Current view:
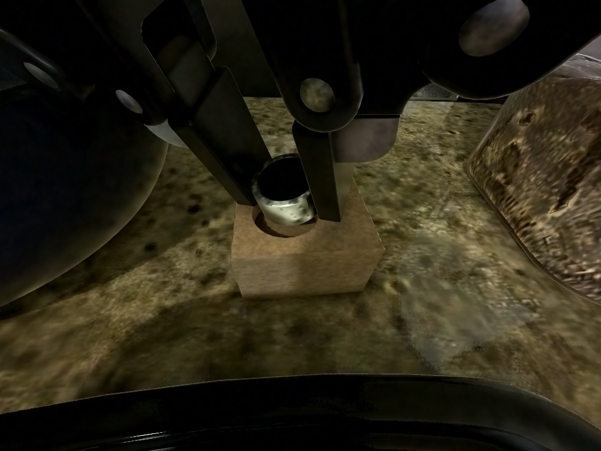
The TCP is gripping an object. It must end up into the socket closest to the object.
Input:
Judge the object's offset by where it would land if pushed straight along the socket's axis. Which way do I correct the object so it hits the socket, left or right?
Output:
left
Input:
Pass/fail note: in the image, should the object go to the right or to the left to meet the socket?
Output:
To the left
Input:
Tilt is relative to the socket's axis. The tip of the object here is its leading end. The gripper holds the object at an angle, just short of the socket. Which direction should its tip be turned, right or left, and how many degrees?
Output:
Left, 14 degrees
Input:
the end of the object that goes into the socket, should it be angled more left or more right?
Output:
left
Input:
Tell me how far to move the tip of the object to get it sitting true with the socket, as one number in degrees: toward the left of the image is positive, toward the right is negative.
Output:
14°
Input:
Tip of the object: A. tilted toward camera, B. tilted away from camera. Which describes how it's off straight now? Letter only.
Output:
B
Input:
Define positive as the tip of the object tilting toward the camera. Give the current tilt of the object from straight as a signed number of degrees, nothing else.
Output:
-8
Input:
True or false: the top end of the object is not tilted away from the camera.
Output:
True
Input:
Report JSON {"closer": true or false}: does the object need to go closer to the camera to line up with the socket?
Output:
{"closer": true}
